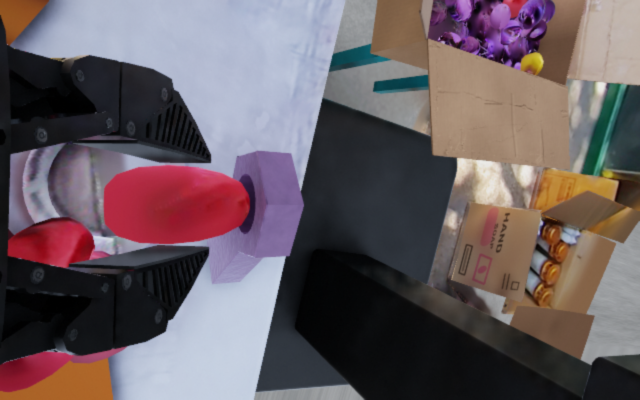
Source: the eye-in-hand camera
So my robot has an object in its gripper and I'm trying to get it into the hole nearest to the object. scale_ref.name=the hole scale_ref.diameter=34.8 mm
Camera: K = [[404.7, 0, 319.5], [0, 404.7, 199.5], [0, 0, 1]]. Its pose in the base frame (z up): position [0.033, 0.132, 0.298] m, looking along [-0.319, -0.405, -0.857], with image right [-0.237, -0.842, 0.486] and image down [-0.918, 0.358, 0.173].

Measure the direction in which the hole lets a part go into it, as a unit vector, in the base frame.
[-0.38, -0.93, 0.00]
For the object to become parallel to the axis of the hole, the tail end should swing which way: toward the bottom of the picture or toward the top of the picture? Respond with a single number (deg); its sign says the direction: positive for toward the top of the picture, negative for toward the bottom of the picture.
1
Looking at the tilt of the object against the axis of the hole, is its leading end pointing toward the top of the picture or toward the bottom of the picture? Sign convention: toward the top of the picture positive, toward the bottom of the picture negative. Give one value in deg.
1
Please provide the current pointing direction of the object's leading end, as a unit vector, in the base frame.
[-0.34, -0.93, 0.09]
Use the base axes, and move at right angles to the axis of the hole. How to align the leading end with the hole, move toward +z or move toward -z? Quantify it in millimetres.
-z, 17.5 mm
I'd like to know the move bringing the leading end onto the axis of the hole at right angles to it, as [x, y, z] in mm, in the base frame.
[-3.0, 1.2, -17.5]
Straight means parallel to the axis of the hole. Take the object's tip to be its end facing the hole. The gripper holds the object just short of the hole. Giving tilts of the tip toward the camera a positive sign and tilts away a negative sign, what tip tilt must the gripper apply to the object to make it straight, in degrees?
-6°
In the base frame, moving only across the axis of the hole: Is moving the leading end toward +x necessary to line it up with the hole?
No
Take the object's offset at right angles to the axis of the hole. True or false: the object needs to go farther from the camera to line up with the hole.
True
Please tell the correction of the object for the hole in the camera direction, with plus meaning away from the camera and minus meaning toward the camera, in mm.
+17.8 mm
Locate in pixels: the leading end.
(248, 203)
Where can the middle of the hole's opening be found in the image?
(244, 203)
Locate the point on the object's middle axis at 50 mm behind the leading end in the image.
(145, 204)
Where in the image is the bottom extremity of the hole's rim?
(244, 234)
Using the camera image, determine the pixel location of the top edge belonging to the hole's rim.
(245, 173)
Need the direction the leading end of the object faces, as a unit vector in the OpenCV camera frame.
[0.91, 0.00, 0.41]
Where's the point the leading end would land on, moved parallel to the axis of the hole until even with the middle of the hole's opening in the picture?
(255, 203)
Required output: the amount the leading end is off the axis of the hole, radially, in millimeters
17.8 mm
